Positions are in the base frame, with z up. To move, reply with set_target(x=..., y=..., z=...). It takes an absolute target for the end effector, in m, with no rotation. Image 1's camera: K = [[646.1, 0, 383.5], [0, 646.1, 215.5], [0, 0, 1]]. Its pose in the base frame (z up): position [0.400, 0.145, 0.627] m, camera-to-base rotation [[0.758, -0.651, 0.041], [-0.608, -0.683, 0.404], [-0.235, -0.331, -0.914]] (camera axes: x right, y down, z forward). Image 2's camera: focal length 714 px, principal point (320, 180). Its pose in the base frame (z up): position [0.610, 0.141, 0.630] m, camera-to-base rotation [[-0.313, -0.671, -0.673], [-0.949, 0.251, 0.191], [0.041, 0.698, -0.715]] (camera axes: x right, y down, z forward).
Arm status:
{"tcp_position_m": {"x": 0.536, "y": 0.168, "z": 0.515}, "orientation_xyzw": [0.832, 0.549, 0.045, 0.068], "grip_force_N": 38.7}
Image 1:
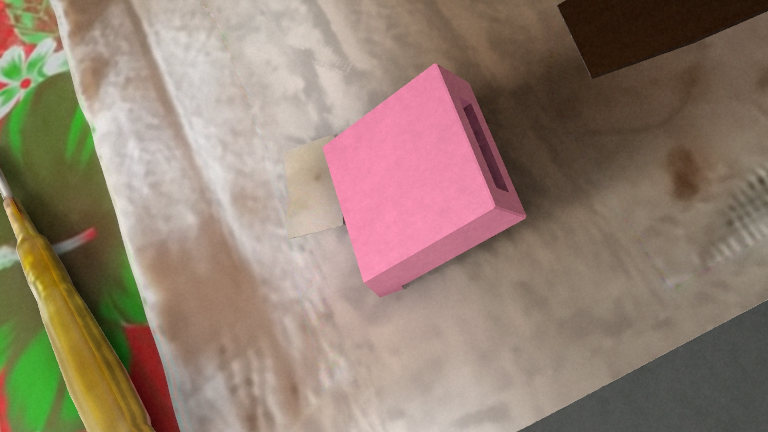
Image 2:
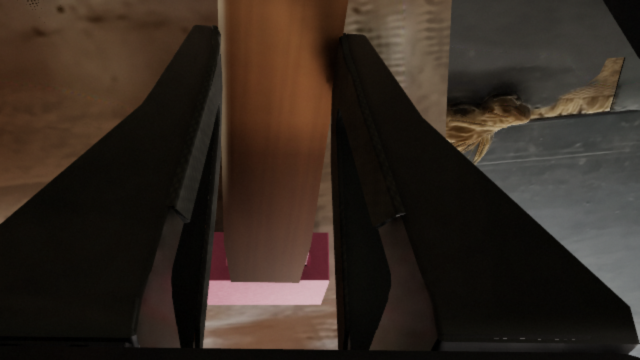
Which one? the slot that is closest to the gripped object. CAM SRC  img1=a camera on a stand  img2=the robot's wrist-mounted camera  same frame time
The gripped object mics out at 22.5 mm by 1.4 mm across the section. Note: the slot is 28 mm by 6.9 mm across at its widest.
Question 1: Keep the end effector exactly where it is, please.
set_target(x=0.536, y=0.168, z=0.515)
